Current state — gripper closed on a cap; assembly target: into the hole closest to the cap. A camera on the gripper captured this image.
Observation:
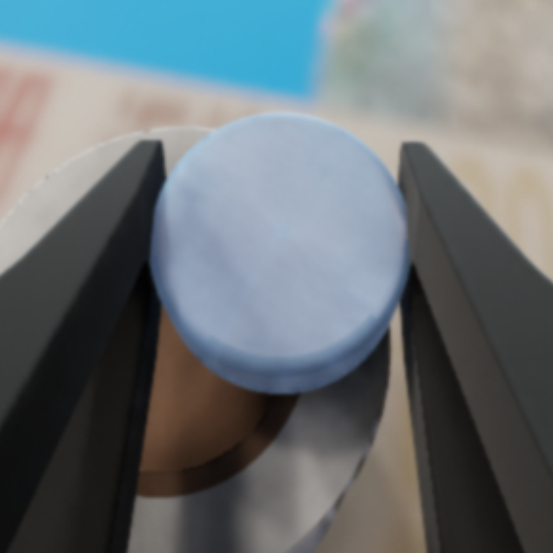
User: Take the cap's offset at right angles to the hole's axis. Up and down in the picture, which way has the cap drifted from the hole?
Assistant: Up
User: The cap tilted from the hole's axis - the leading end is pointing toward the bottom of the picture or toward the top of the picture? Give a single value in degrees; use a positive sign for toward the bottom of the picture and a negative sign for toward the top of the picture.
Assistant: +1
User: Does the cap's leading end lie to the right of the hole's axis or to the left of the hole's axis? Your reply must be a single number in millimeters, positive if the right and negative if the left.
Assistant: +14.9
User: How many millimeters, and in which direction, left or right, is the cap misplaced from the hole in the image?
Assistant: 14.9 mm, right
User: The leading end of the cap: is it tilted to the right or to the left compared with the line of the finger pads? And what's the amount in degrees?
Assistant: 0 deg
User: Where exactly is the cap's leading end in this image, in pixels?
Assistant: (281, 265)
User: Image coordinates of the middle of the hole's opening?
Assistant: (169, 334)
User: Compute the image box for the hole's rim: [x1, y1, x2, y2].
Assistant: [48, 214, 289, 471]
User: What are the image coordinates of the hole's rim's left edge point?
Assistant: (49, 334)
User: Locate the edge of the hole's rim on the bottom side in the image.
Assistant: (160, 471)
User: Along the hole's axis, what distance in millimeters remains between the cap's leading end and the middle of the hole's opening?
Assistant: Unclear when looking along the axis: roughly 0 to 7 mm. A side view would help.
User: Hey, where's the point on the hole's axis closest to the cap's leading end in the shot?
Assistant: (163, 327)
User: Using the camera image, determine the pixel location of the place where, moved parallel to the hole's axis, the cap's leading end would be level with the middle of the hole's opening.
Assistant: (283, 274)
